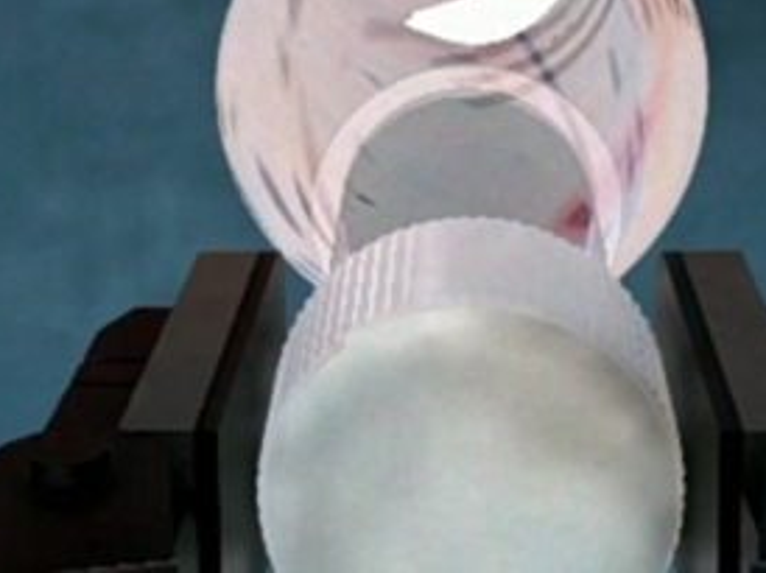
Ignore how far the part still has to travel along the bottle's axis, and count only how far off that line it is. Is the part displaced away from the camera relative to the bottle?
Yes

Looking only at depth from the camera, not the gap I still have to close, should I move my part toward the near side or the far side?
Toward the near side.
